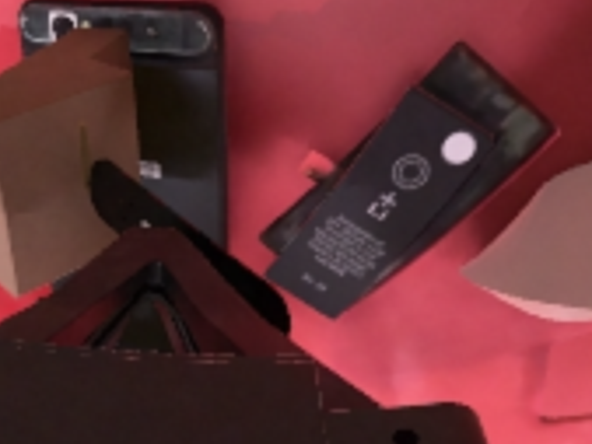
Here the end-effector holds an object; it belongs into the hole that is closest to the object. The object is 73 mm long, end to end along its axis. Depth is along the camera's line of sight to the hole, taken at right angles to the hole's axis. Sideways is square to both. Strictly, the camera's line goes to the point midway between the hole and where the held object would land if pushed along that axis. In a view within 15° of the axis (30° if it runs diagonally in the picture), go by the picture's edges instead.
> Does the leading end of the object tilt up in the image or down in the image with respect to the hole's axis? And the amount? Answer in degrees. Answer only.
up, 9°
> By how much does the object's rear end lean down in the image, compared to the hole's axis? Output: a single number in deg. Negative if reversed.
9
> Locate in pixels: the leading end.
(90, 177)
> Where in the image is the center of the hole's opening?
(85, 158)
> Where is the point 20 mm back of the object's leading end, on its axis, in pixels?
(134, 214)
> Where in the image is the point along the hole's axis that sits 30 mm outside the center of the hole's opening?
(161, 195)
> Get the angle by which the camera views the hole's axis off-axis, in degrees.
42°
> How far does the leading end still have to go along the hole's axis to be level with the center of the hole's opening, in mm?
4.4 mm
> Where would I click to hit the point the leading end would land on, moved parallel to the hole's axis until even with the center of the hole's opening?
(80, 171)
